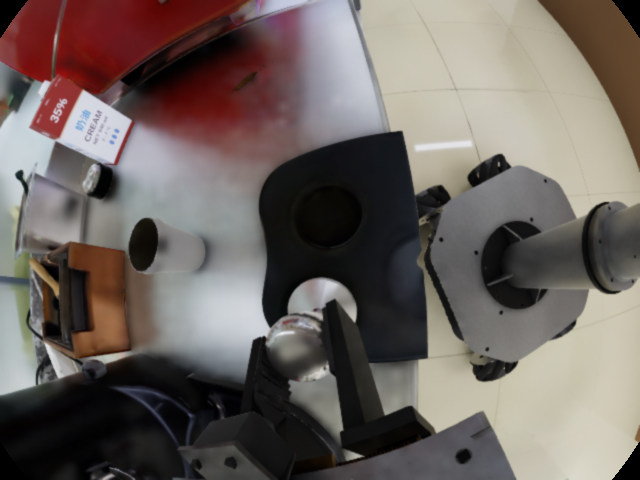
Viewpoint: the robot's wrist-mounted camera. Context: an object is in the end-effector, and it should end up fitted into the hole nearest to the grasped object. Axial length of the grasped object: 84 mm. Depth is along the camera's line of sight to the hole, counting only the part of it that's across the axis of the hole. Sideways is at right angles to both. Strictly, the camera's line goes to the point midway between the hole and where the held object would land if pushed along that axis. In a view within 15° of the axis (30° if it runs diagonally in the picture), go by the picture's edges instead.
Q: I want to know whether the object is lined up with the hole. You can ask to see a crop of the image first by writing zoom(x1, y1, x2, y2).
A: zoom(260, 230, 420, 390)
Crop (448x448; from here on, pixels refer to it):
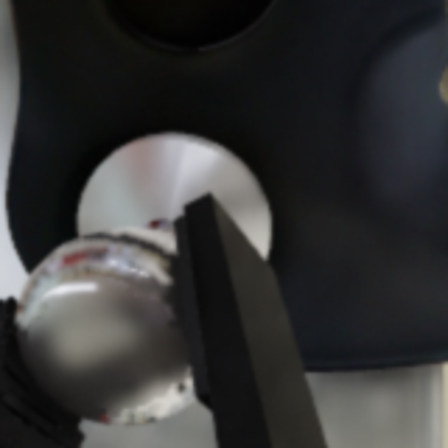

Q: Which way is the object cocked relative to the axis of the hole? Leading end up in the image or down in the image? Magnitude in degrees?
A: 13° up

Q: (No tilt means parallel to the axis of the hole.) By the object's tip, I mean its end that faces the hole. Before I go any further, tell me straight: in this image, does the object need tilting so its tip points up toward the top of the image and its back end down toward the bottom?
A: No

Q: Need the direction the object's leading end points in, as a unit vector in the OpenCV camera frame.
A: [0.17, -0.04, 0.98]

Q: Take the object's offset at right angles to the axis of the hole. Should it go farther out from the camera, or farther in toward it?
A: Farther out from the camera, 10.4 mm.

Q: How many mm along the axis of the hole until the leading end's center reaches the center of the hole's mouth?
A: Unclear at this size: roughly 3 to 27 mm. A closer look would settle it.

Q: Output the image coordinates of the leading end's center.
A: (174, 226)

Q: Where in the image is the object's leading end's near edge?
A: (262, 189)

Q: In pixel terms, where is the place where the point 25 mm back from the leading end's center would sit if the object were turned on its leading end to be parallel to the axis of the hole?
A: (149, 236)

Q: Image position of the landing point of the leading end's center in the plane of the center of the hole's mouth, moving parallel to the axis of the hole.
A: (181, 223)

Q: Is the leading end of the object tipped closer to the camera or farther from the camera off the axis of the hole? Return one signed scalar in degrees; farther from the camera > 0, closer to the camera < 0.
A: 1

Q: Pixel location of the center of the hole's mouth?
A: (152, 236)
